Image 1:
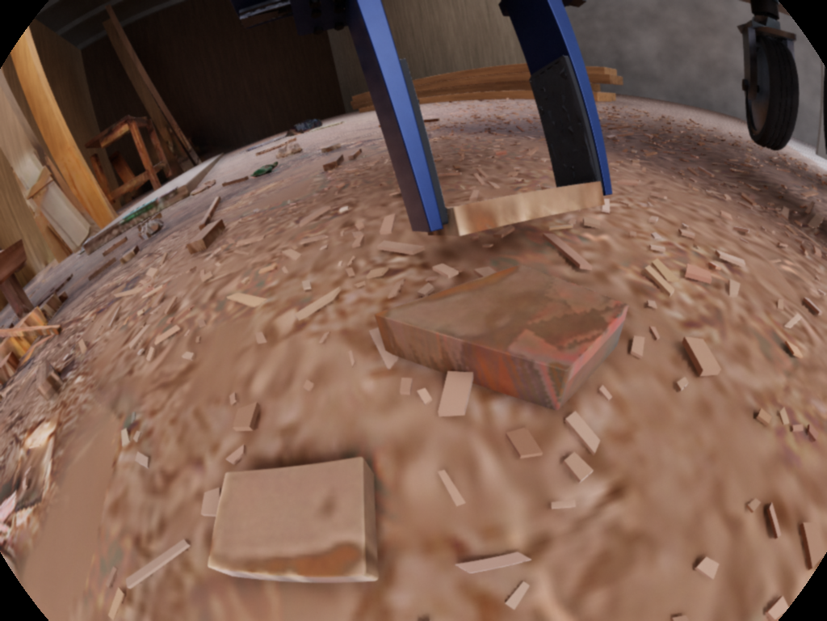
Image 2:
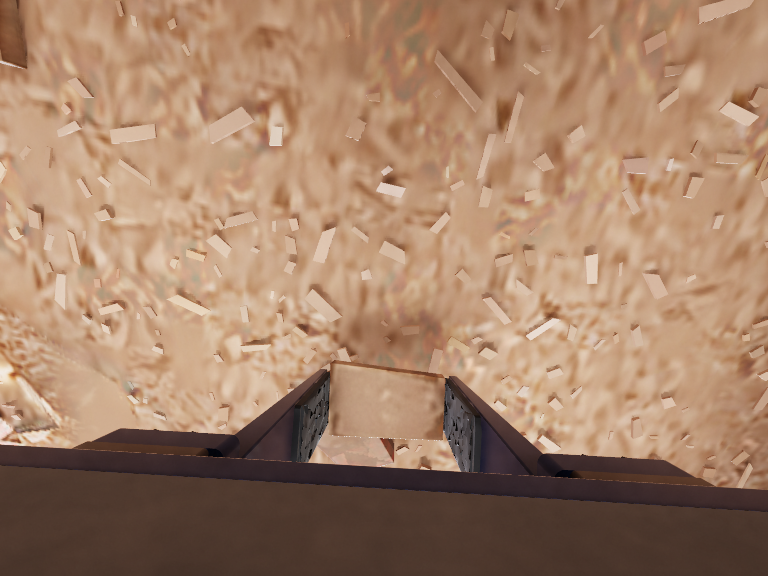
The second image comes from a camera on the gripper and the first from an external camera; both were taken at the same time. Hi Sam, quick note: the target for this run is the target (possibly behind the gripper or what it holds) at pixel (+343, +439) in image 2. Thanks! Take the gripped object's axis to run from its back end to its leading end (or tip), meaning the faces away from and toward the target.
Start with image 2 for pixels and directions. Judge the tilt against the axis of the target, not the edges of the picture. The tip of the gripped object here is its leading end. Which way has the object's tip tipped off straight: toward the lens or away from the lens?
Away from the lens, by 21°.
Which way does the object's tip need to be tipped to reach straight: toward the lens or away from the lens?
Toward the lens, by 21°.
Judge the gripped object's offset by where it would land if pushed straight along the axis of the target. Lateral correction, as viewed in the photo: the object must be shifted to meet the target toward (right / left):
Left
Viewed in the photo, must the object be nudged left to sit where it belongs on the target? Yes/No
Yes
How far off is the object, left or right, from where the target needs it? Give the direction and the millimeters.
19 mm right
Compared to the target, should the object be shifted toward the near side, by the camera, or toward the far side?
Toward the far side, 36 mm.
